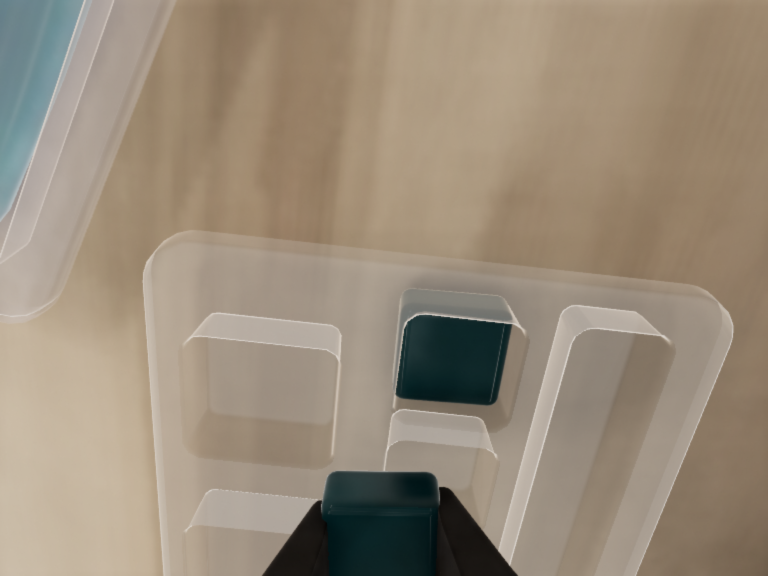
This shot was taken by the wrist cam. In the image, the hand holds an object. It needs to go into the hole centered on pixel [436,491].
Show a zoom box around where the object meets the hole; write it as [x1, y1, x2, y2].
[180, 156, 600, 576]
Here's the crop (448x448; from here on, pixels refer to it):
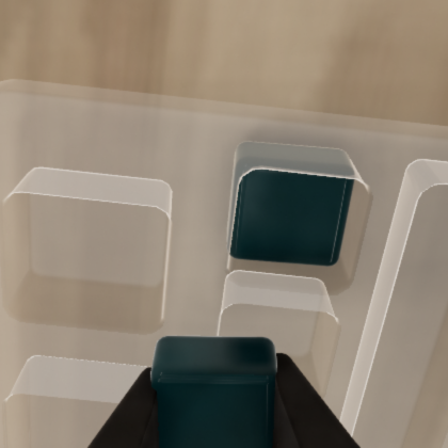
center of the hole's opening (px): (273, 357)
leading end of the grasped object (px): (216, 376)
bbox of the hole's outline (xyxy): [208, 302, 343, 408]
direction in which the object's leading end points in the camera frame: [0.03, -0.40, 0.92]
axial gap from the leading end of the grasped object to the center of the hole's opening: 7 mm
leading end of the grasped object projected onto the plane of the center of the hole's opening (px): (217, 347)
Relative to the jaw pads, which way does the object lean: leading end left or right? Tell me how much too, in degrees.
2° right
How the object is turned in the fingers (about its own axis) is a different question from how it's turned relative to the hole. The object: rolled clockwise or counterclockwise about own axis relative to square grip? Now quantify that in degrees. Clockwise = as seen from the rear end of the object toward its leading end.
1° counterclockwise
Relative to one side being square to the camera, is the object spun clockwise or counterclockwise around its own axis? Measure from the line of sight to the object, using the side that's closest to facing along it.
counterclockwise
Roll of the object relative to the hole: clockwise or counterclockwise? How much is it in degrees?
7° counterclockwise
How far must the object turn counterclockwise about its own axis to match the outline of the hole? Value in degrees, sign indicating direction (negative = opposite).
-7
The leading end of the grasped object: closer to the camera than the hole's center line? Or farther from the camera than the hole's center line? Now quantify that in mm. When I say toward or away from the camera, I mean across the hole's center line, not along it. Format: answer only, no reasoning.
3 mm closer
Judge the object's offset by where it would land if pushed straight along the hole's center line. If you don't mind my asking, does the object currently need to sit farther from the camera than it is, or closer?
farther
